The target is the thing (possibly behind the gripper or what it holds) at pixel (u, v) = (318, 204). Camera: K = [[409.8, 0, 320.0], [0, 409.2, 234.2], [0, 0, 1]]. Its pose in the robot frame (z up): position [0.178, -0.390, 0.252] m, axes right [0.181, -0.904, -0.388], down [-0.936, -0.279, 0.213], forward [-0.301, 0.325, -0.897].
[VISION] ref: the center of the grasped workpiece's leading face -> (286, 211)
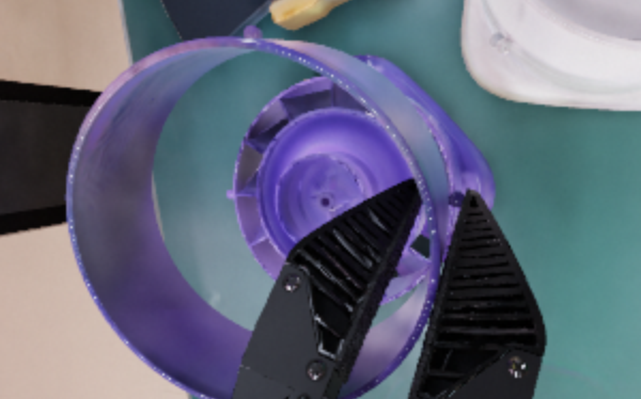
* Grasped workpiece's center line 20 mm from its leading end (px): (269, 225)
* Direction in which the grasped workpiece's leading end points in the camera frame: [0.23, -0.31, 0.92]
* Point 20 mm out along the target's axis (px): (301, 211)
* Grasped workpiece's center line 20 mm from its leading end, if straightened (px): (260, 220)
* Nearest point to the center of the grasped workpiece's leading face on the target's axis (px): (280, 218)
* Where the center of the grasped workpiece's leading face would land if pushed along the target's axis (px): (323, 198)
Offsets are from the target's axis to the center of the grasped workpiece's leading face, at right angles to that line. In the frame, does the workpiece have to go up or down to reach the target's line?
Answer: It has to go down in the frame.
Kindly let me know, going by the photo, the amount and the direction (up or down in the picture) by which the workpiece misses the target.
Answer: Up, 2.0 mm
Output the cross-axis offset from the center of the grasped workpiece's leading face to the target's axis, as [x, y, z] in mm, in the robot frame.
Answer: [-3.5, 1.8, 0.0]
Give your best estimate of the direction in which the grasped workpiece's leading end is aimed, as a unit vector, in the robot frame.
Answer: [0.06, 0.18, -0.98]
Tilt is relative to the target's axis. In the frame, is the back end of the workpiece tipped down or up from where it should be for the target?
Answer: down
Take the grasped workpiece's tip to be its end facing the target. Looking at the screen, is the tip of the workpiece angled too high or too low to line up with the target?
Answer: Too high
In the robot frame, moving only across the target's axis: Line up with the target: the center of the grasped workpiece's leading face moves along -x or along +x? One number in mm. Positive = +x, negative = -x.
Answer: -3.5
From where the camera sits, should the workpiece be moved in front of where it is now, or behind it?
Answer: behind
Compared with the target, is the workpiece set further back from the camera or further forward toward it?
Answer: Further forward
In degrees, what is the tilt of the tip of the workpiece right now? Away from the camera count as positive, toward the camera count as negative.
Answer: +7°
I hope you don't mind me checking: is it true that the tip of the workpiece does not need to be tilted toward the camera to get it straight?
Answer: No
